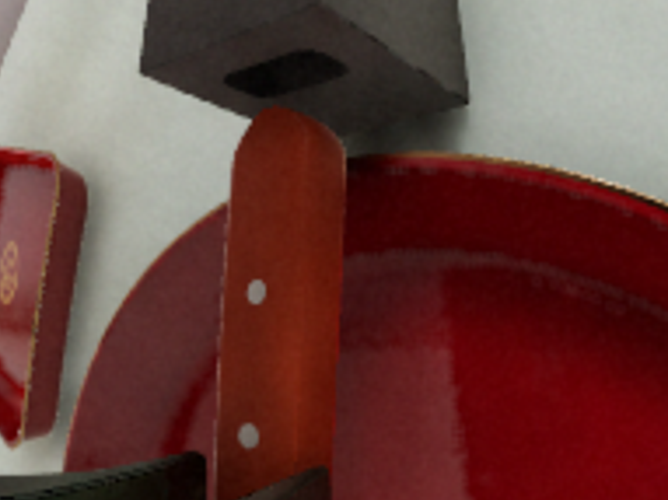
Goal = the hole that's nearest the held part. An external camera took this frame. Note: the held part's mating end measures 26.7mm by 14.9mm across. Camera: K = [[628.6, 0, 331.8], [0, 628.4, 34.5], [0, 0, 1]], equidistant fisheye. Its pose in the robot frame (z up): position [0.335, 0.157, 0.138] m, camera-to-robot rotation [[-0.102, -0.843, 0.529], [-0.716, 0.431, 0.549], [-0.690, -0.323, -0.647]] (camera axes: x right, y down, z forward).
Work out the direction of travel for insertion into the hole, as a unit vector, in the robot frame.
[0.99, -0.12, 0.00]
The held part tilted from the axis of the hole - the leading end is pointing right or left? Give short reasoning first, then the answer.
Leading end at (290, 118)
50 mm back along its center line: (278, 329)
If it were straight, that would be at (290, 331)
The difference has a component of 12.0 px left
At about 4.67 px/mm, that's 12.0 / 4.67 = 2.6 mm
Its back end leans asin(2.6 / 50) = 3° that way, so its leading end points right
So: right
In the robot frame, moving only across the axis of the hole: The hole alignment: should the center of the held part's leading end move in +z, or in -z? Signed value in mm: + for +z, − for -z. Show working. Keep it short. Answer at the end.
Move right ≈ -1.6 mm, along [-0.08, -0.67, -0.74]
Move away from the camera ≈ -8.0 mm, along [0.09, 0.73, -0.67]
z: -1.6 × -0.74 + -8.0 × -0.67 = 6.5 mm
So: 6.5
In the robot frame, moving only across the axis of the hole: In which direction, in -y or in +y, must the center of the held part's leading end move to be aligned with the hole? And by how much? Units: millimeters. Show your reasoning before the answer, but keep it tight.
Move right ≈ -1.6 mm, along [-0.08, -0.67, -0.74]
Move away from the camera ≈ -8.0 mm, along [0.09, 0.73, -0.67]
y: -1.6 × -0.67 + -8.0 × 0.73 = -4.8 mm
So: 4.8 mm -y
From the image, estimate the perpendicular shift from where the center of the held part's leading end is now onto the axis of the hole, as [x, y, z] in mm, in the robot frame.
[-0.6, -4.8, 6.6]
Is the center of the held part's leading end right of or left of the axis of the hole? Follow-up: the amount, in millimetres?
1.6 mm right
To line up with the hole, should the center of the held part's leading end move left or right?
left
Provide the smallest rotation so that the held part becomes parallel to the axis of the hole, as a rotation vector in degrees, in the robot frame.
[-1, -5, -1]
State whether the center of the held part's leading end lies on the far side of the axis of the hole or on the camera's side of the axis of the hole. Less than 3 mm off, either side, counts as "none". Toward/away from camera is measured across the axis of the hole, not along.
far side
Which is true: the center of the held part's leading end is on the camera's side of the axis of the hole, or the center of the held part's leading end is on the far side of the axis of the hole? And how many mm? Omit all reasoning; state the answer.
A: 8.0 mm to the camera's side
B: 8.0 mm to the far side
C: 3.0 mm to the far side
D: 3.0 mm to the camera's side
B
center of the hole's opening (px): (284, 75)
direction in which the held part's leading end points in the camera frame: [0.03, -0.85, 0.53]
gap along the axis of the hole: 7.5 mm
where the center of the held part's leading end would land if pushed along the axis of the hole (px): (290, 89)
